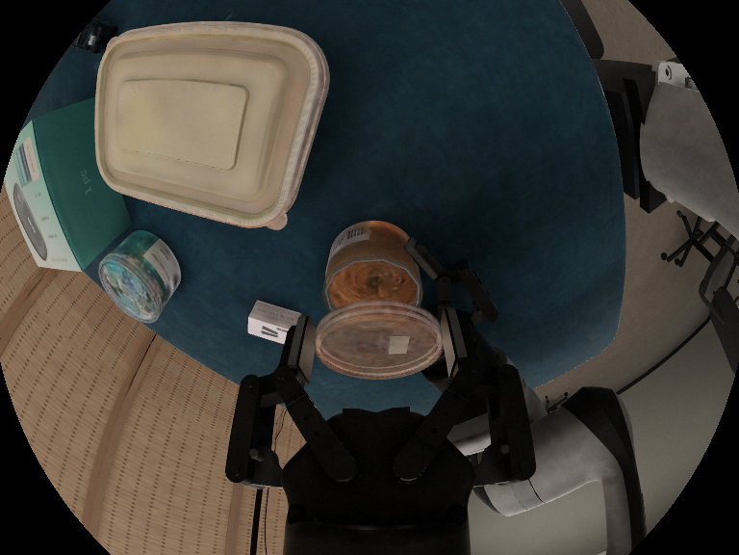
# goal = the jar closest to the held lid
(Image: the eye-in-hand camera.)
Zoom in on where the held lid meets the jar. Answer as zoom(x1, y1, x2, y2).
zoom(280, 200, 520, 440)
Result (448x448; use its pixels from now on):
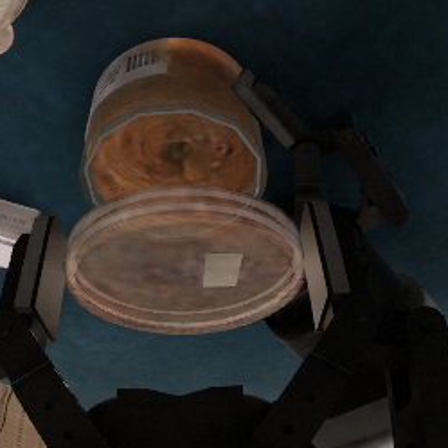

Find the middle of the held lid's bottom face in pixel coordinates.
(184, 260)

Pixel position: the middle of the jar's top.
(173, 181)

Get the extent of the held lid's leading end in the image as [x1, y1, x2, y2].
[66, 184, 301, 311]

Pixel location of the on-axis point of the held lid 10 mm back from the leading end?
(184, 284)

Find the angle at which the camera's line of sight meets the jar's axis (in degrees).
44 deg

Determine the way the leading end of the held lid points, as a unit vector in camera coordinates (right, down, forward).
[0.01, -0.70, 0.71]

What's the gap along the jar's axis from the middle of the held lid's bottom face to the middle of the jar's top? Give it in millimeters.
47.0 mm

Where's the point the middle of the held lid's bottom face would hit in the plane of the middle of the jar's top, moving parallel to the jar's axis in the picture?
(182, 173)

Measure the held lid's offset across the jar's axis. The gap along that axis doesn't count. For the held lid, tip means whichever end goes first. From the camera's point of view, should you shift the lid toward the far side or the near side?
The far side

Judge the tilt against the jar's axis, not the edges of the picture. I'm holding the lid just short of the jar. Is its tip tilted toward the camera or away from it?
Toward the camera.
